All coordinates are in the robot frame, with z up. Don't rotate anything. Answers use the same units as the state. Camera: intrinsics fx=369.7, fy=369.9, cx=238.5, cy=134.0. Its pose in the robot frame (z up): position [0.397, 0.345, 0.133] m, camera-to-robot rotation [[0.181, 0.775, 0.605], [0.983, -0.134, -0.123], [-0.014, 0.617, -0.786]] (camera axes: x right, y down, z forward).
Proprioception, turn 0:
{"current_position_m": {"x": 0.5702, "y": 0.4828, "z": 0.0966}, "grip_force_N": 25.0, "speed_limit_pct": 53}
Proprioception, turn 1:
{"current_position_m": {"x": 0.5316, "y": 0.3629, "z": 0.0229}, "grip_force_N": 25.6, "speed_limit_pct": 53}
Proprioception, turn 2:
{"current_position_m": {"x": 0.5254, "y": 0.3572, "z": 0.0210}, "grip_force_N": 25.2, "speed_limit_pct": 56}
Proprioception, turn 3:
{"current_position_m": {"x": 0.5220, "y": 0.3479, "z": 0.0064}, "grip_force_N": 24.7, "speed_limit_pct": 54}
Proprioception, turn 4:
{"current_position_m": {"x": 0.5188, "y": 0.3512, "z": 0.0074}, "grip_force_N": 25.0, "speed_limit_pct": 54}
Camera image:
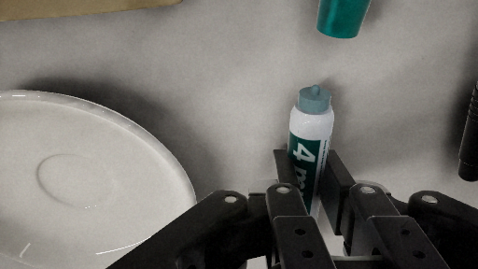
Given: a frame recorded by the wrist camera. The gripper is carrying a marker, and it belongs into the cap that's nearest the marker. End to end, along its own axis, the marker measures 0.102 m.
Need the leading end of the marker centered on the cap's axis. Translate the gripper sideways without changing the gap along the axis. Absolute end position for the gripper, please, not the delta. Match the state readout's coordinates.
{"x": 0.5194, "y": 0.3534, "z": 0.0080}
